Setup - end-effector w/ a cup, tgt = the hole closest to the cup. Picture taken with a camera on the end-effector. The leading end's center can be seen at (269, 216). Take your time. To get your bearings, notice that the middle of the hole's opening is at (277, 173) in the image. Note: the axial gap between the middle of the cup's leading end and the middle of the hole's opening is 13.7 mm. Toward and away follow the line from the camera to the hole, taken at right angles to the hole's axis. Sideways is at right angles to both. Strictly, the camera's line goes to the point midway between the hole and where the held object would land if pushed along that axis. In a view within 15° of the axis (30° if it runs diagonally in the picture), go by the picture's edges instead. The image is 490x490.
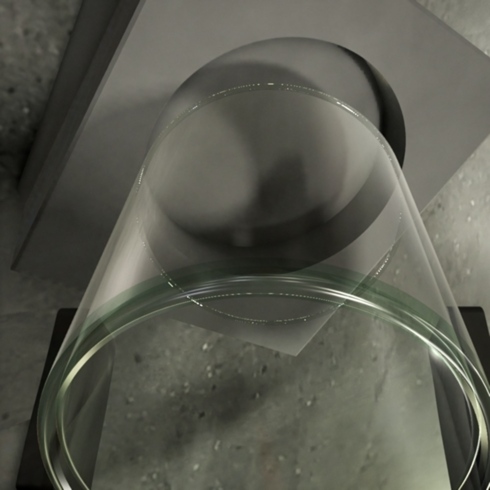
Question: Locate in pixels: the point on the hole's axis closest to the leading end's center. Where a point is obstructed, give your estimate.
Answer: (288, 196)
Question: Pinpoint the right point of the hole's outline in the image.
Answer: (403, 117)
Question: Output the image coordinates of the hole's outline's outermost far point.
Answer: (315, 264)
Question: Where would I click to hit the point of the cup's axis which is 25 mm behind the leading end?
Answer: (268, 260)
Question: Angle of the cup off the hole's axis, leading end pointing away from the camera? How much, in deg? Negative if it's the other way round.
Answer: 12
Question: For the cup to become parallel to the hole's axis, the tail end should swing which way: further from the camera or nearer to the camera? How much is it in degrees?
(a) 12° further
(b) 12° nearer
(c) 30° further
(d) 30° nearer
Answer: a
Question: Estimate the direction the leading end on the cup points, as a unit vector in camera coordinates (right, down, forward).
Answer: [0.05, -0.50, 0.86]
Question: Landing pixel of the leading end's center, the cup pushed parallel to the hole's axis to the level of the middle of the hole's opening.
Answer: (259, 192)
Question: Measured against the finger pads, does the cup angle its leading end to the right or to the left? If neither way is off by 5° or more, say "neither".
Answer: neither
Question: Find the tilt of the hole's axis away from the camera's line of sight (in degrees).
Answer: 33
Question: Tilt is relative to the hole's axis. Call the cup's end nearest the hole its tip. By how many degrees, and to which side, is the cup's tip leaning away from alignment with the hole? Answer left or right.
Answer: 10 degrees, right
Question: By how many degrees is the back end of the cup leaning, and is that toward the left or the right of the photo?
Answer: 10°, toward the left.
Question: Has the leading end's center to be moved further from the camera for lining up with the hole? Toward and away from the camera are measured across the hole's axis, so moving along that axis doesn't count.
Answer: no
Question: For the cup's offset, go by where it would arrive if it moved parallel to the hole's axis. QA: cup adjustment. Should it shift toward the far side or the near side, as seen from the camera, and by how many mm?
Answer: Near side, 4 mm
